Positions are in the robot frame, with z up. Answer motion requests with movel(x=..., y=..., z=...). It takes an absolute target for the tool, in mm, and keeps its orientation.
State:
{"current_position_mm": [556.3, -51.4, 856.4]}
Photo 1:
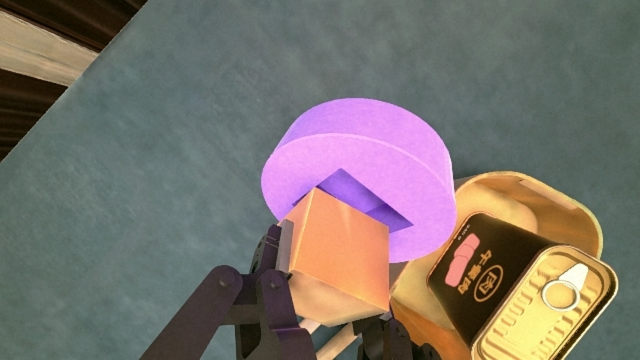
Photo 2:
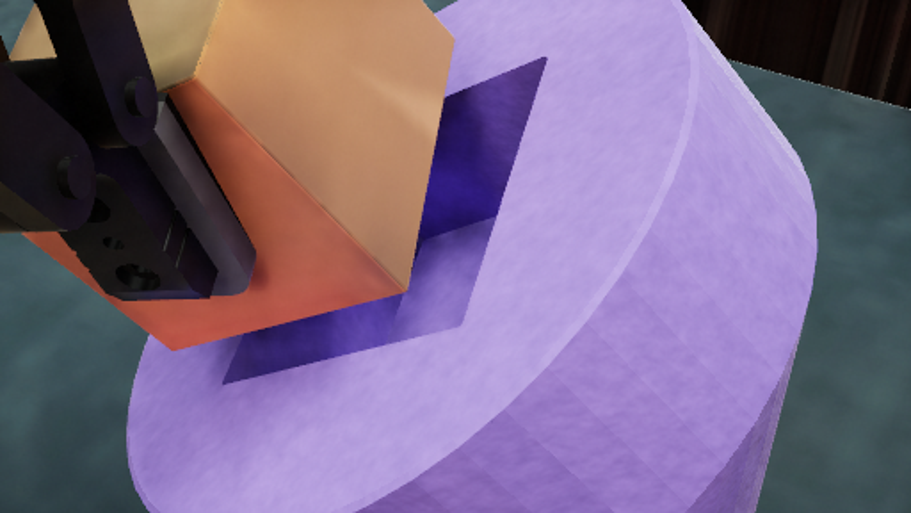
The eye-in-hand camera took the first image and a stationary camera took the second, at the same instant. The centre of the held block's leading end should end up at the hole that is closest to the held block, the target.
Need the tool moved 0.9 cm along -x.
movel(x=547.3, y=-51.4, z=856.4)
